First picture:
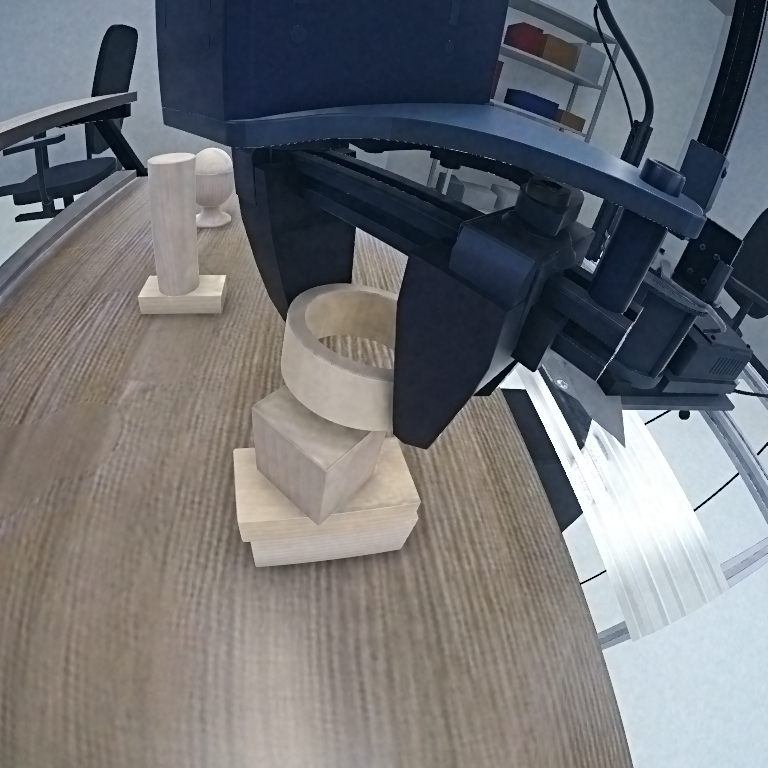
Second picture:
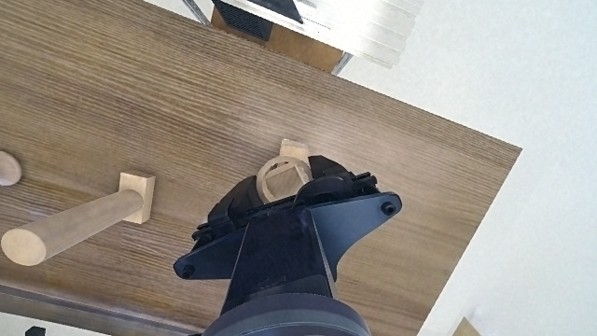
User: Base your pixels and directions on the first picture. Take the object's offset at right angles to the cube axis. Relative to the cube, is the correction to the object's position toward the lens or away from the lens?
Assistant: Toward the lens
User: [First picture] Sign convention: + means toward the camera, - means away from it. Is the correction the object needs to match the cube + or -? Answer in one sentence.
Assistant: The correction is +.
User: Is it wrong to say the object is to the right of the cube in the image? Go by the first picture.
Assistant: No
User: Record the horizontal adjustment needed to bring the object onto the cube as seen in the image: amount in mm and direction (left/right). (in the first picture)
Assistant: 8.0 mm left
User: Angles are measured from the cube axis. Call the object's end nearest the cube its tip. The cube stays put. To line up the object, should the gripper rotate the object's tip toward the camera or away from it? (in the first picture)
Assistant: Rotate the tip 3.9° away from the camera.
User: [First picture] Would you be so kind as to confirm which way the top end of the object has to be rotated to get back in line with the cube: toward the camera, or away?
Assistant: Toward
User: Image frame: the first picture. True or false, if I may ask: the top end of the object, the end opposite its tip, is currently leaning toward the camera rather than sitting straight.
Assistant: False
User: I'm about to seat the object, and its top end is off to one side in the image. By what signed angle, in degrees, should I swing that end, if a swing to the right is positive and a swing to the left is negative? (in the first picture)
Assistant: -3.9°
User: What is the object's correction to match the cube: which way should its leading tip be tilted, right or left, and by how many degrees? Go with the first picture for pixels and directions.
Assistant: Right, 3.9 degrees
